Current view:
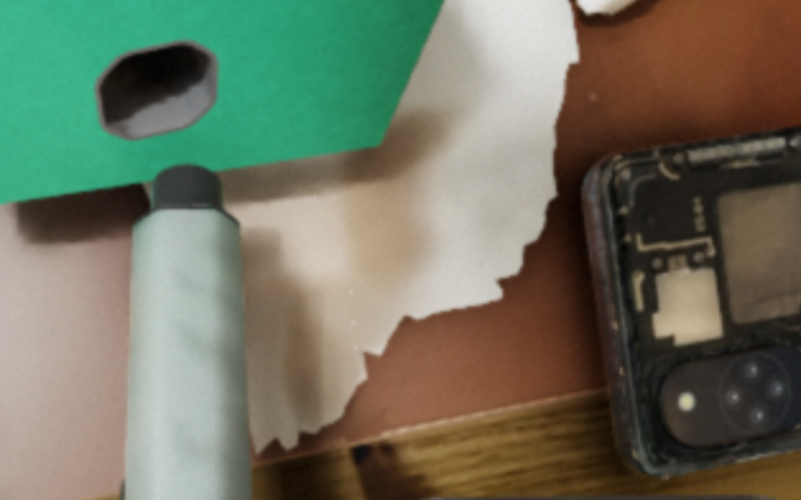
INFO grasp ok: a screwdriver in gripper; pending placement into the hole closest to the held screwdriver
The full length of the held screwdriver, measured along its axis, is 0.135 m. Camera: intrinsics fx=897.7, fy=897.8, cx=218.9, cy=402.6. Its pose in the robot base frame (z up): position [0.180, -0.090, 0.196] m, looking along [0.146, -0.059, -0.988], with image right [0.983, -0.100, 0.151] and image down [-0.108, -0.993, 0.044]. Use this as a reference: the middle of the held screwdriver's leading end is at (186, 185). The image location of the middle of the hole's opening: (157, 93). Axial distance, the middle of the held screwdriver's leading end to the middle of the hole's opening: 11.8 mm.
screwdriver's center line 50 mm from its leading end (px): (188, 465)
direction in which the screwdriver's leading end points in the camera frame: [-0.02, -0.87, 0.49]
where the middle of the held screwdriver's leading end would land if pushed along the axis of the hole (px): (167, 129)
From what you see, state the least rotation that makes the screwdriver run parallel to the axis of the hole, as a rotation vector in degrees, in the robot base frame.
[5, 8, 14]
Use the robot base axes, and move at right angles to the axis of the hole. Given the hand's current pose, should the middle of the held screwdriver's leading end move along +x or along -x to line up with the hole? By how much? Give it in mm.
-x, 1.8 mm
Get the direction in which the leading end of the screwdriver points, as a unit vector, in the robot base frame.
[0.14, 0.84, -0.52]
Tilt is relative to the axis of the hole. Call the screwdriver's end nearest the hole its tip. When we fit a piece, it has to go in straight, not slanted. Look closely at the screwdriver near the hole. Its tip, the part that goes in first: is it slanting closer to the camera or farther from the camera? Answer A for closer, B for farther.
B
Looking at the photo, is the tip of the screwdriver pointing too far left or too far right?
It's pointing too far right.
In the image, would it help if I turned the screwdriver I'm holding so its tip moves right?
No
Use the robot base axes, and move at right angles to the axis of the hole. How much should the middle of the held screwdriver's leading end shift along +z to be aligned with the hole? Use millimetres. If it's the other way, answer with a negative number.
8.0
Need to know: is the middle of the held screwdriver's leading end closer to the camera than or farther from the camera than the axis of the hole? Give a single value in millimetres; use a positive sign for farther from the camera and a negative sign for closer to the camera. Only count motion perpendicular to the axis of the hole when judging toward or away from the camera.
9.0
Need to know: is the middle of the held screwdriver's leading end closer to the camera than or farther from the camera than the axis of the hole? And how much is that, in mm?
farther, 9.0 mm
